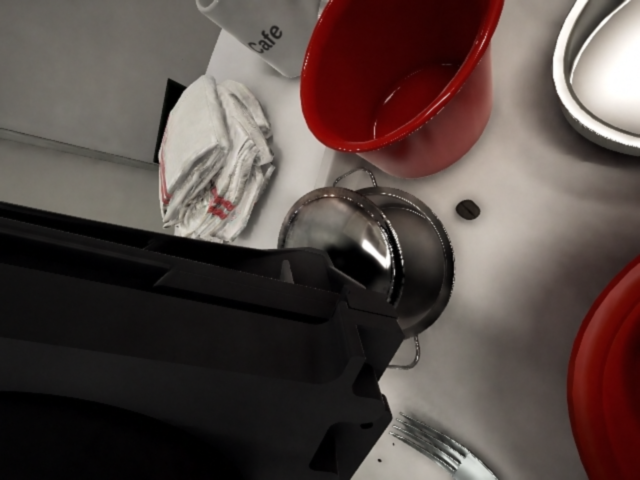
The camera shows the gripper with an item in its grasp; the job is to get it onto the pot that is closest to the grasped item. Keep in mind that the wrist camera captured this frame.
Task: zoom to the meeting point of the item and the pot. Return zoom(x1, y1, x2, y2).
zoom(220, 80, 540, 400)
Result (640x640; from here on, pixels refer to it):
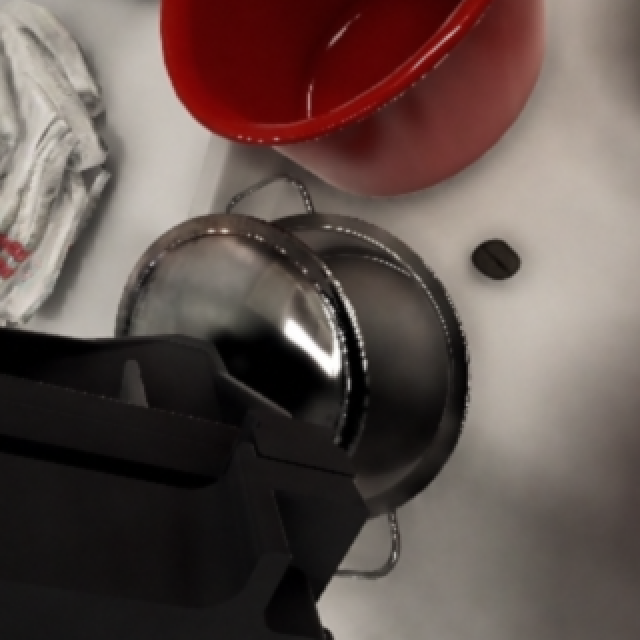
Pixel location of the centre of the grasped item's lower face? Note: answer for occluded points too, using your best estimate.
(218, 365)
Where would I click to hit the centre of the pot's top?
(294, 366)
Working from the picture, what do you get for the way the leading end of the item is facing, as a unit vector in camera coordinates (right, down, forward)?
[0.60, -0.10, 0.79]
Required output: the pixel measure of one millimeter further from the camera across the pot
2.8
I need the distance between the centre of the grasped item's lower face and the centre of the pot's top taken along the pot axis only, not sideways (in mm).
15.3
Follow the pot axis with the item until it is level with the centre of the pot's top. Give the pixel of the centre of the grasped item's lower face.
(244, 362)
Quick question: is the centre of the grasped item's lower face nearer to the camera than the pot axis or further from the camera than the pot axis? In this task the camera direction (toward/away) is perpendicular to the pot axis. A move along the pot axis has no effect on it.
further
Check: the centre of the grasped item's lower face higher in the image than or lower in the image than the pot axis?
higher
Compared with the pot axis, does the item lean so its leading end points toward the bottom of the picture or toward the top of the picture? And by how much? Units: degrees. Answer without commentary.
7 degrees up
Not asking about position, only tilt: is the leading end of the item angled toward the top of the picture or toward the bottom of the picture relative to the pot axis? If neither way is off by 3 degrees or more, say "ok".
up
